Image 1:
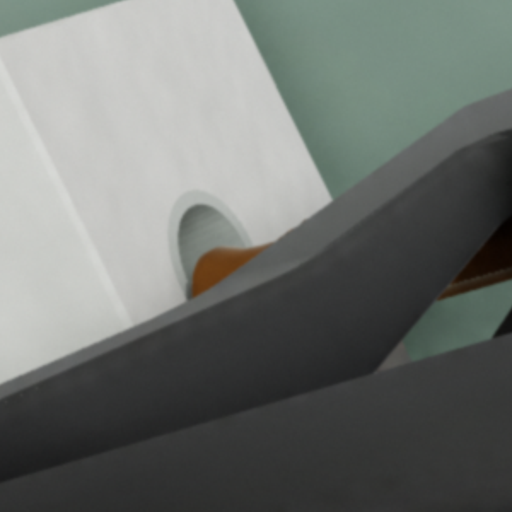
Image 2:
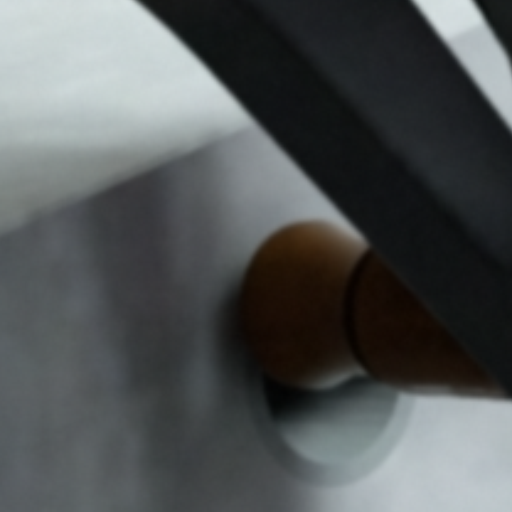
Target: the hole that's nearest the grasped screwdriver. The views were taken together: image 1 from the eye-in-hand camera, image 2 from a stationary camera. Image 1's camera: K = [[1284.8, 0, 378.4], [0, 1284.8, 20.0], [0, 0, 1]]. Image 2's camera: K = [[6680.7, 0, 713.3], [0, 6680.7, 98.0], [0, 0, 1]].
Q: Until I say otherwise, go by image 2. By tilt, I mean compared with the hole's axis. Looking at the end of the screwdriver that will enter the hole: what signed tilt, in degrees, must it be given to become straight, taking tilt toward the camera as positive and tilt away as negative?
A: 5°
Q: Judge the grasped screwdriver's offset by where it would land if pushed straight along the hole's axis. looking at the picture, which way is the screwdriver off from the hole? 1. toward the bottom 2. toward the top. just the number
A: 2
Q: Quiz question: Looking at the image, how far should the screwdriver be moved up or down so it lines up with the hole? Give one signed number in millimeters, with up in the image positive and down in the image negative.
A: -3.5 mm
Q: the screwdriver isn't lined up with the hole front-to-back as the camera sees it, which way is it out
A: forward, toward the camera
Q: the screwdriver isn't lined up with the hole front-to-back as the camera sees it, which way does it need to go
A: back, away from the camera
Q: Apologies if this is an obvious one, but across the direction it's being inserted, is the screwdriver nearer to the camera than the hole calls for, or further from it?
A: nearer
